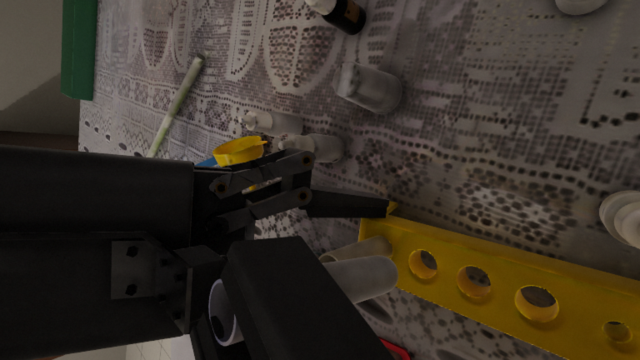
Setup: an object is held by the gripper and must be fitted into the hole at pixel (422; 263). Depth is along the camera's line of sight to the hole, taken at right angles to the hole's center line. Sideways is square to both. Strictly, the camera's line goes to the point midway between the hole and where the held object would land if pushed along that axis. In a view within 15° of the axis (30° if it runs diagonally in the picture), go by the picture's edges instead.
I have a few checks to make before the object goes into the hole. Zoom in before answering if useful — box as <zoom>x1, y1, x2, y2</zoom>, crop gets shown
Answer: <zoom>330, 190, 480, 340</zoom>
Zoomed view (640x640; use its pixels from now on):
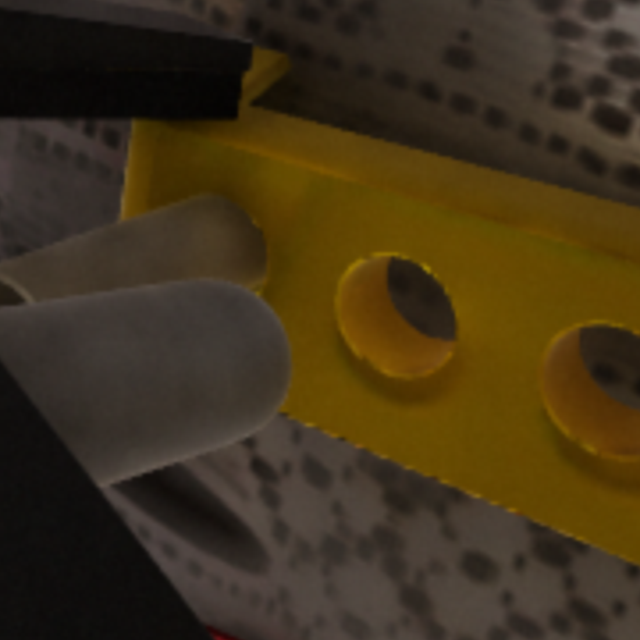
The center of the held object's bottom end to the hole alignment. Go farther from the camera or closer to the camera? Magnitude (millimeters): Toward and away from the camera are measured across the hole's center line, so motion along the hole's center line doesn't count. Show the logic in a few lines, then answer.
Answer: Leading end at (244, 351), hole at (395, 315)
Gap along the axis ≈ 51.9 mm
Pushed straight in, it lands at (424, 248)
Its miss has a component of 62.6 px closer to the camera
Scale that way ≈ 6.8 px/mm
Offset = 62.6 / 6.8 = 9.2 mm
Final answer: 9.2 mm farther
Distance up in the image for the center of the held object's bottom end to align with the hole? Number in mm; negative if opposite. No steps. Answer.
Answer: -5.3
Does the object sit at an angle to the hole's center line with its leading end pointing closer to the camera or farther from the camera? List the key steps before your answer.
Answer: Leading end at (244, 351)
20 mm back along its center line: (117, 381)
If it were straight, that would be at (142, 410)
The difference has a component of 9.4 px farther from the camera
At about 8.73 px/mm, that's 9.4 / 8.73 = 1.1 mm
Its tail end leans asin(1.1 / 20) = 3° that way, so its leading end points closer to the camera
Final answer: closer
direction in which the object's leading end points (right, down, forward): [0.74, 0.07, 0.67]
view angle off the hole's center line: 26°
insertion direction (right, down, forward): [0.64, -0.03, 0.77]
